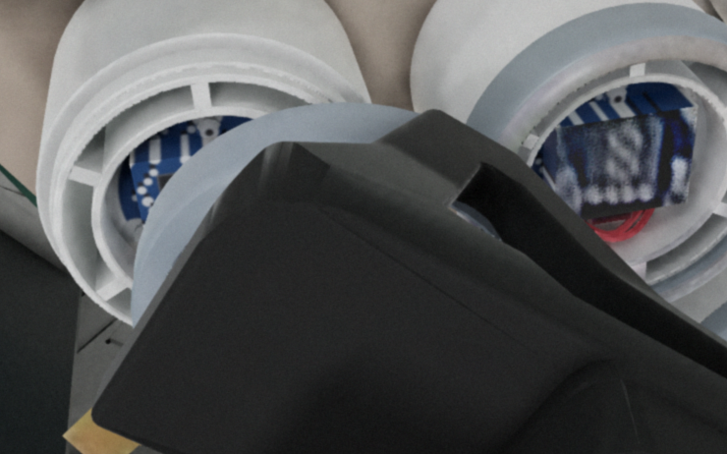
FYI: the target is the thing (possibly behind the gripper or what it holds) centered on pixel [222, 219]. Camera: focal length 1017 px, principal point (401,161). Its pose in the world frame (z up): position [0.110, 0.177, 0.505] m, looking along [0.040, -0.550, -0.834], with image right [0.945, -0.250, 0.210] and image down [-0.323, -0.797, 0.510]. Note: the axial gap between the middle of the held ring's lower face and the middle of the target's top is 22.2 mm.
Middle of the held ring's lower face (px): (348,286)
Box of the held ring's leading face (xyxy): [138, 101, 554, 437]
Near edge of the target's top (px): (189,76)
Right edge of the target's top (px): (380,189)
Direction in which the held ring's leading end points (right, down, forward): [-0.02, -0.50, 0.86]
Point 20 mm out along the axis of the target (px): (230,297)
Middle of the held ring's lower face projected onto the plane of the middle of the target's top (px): (325,202)

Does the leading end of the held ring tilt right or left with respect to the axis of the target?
Right

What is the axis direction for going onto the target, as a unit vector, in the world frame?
[0.00, 0.00, -1.00]

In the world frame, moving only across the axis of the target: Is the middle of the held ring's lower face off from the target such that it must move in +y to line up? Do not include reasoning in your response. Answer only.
Yes

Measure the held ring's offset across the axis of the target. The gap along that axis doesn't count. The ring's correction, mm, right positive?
-16.7 mm

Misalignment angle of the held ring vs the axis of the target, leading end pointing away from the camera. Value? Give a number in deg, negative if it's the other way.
+2

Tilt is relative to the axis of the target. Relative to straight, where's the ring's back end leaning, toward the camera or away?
It's leaning toward the camera.

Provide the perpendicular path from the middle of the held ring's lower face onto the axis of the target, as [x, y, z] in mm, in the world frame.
[-16.4, 3.3, 0.0]

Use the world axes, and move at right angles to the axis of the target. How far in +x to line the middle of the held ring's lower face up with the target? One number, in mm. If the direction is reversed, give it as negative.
-16.4
